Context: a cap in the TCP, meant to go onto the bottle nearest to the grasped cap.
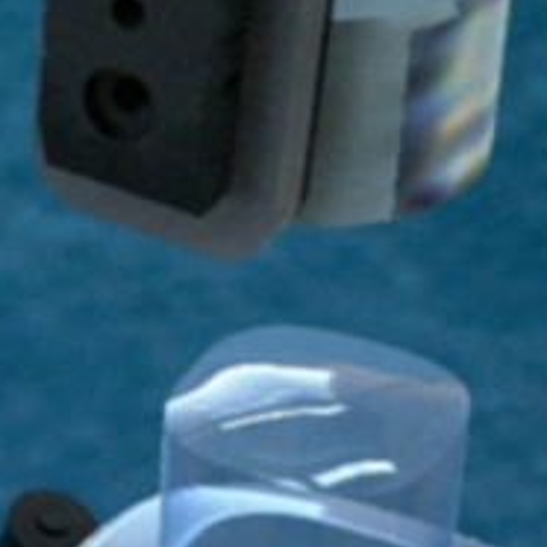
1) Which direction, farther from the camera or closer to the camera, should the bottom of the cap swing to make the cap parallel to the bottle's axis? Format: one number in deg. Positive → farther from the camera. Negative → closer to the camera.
1

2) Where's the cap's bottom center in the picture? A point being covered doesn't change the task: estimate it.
(289, 130)

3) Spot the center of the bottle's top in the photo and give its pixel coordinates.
(317, 405)

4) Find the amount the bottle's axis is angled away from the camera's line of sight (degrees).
56 degrees

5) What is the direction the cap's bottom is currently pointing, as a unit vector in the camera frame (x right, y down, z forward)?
[-0.01, 0.80, 0.60]

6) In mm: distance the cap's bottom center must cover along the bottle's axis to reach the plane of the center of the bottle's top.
28 mm

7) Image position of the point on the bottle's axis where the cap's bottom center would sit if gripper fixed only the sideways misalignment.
(337, 131)

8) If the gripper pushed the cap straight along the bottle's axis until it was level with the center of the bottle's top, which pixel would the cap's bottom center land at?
(272, 404)
